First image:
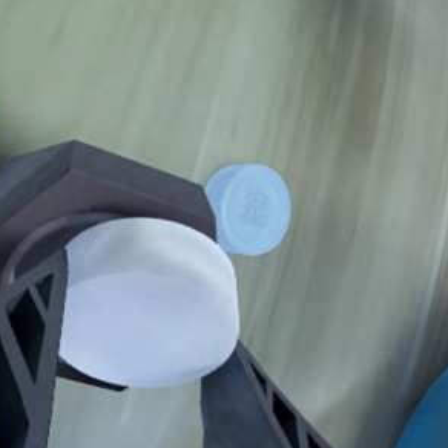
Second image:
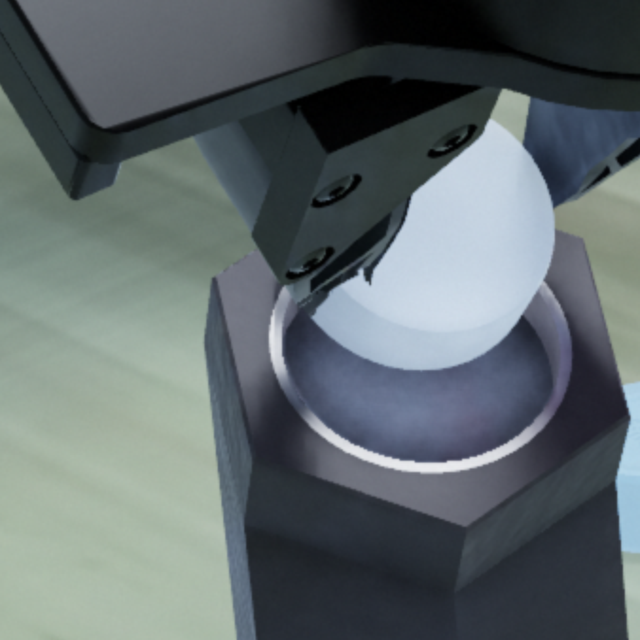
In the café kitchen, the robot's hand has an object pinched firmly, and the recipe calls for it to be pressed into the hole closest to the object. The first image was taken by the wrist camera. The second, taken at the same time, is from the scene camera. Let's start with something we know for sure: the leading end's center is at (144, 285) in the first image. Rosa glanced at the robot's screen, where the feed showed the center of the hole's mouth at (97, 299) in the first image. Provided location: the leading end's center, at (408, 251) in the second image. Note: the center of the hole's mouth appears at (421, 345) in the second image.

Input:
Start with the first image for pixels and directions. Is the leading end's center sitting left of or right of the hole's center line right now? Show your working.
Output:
Leading end at (144, 285), hole at (97, 299)
Gap along the axis ≈ 5.1 mm
Pushed straight in, it lands at (142, 269)
Its miss has a component of 46.3 px right
Scale that way ≈ 5.26 px/mm
Offset = 46.3 / 5.26 = 8.8 mm
Answer: Right

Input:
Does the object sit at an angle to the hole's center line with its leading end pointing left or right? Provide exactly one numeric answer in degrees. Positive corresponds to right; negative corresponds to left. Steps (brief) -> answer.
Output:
Leading end at (144, 285)
10 mm back along its center line: (141, 329)
If it were straight, that would be at (149, 320)
The difference has a component of 7.7 px left
At about 6.09 px/mm, that's 7.7 / 6.09 = 1.3 mm
Its tail end leans asin(1.3 / 10) = 7° that way, so its leading end points right
Answer: 7

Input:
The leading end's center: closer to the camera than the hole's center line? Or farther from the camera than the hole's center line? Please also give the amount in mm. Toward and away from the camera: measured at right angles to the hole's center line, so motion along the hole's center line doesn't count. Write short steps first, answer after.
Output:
The first image: leading end at (144, 285), hole at (97, 299)
The second image: leading end at (408, 251), hole at (421, 345)
Let g be the gap along the axis, d the offset away from the first image's camera, and s the offset to the right in the first image
s ≈ 8.8 mm
In the first image it looks -2.5 mm out along the axis: 0.6 g + 0.8 d - 0.06 s = -2.5
In the second image it looks 11.3 mm out along the axis: 0.57 g - 0.23 d + 0.79 s = 11.3
Solving: g = 5.1 mm, d = -6.3 mm
Answer: 6.3 mm closer

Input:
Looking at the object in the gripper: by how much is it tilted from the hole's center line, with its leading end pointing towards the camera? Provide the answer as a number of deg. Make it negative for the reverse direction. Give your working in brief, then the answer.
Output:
If it were straight, the object would be seen about 36° from end-on
It's seen about 48° from end-on
Its tail end leans 48 - 36 = 12° farther from the camera, so its leading end points closer to the camera
Answer: 12
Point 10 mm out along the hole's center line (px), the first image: (97, 332)
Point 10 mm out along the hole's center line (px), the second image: (429, 299)
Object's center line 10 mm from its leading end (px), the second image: (427, 219)
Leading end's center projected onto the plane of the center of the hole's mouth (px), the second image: (404, 274)
